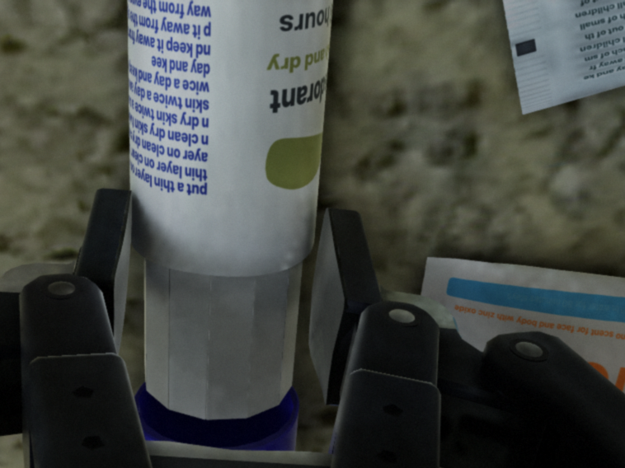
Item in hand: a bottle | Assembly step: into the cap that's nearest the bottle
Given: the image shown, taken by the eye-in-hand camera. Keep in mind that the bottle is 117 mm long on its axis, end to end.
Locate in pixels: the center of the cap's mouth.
[215, 402]
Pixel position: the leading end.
[217, 377]
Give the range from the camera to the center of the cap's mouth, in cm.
20.3 cm
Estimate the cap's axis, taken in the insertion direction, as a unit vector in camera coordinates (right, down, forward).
[-0.03, 0.88, 0.47]
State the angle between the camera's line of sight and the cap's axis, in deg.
57
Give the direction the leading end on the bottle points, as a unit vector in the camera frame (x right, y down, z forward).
[-0.04, 0.88, 0.48]
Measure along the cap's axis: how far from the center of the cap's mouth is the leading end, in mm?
5.2 mm
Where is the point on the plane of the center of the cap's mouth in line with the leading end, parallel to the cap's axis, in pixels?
[217, 397]
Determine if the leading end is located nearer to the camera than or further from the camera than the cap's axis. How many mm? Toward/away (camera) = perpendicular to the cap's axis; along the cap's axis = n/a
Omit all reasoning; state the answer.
2.1 mm further
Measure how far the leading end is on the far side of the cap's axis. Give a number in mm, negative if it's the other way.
2.1
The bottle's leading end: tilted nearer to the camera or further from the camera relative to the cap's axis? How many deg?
1 degree further
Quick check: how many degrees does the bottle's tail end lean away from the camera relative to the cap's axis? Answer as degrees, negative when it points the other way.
-1
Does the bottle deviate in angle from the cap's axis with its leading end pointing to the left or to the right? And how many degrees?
1 degree left
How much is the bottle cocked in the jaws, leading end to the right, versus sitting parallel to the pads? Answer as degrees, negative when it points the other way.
4
